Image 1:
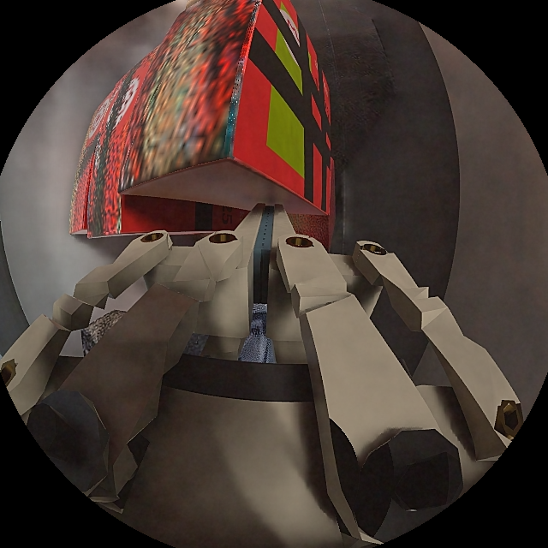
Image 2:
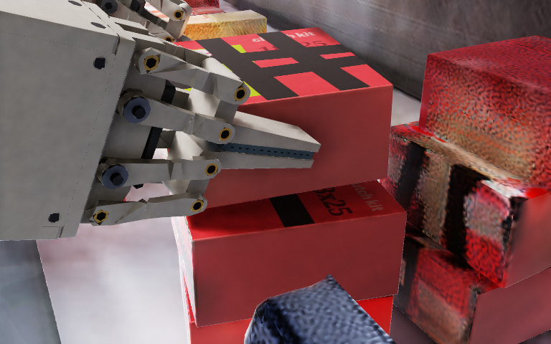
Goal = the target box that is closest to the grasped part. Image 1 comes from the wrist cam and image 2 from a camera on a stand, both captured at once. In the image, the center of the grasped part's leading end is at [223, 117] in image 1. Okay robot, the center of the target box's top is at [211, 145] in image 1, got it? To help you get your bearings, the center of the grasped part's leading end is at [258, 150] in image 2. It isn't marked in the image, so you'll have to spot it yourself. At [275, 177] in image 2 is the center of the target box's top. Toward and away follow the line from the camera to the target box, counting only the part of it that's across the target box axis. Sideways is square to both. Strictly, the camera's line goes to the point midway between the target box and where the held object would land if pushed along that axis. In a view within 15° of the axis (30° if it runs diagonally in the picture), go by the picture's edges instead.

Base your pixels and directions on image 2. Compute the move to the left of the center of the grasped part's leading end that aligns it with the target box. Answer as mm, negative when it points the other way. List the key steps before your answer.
Leading end at [258, 150], target box at [275, 177]
Gap along the axis ≈ 12.3 mm
Pushed straight on, it lands at [258, 168]
Its miss has a component of 16.3 px to the left
Scale that way ≈ 1.62 px/mm
Offset = 16.3 / 1.62 = 10.1 mm
=> -10.1
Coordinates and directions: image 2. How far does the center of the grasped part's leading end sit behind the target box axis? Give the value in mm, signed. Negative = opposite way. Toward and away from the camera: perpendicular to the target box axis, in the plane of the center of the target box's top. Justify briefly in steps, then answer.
Image 2: leading end at [258, 150], target box at [275, 177]
Image 1: leading end at [223, 117], target box at [211, 145]
Let g be the gap along the axis, d the offset away from image 2's camera, and s the offset to the right in image 2
s ≈ -10.0 mm
In image 2 it looks 17.0 mm out along the axis: 0.9 g + 0.44 d + 0.01 s = 17.0
In image 1 it looks -16.7 mm across the axis (down is positive): -0.7 d + 0.72 s = -16.7
Solving: g = 12.4 mm, d = 13.6 mm
=> 13.6
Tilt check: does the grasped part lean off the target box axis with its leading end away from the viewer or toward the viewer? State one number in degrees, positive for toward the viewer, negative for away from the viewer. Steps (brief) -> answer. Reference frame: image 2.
If it were straight, the grasped part would be seen about 66° from end-on
It's seen about 64° from end-on
Its tail end leans 66 - 64 = 2° toward the viewer, so its leading end points away from the viewer
=> -2
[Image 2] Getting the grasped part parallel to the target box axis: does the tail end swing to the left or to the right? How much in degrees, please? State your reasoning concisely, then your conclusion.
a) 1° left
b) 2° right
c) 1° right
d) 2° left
Leading end at [258, 150]
50 mm back along its center line: [255, 72]
If it were straight, that would be at [258, 71]
The difference has a component of 3.1 px to the left
At about 1.72 px/mm, that's 3.1 / 1.72 = 1.8 mm
Its tail end leans asin(1.8 / 50) = 2° that way, so its leading end points to the right
=> b
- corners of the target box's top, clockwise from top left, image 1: [165, 39], [255, 116], [250, 232], [118, 235]
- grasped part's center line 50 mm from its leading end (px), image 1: [300, 100]
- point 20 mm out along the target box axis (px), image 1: [236, 138]
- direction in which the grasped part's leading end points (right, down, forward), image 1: [-0.91, -0.14, 0.39]
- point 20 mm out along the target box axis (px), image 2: [275, 147]
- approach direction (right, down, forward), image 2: [-0.01, 0.90, 0.44]
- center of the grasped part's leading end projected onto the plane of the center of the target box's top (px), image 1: [207, 122]
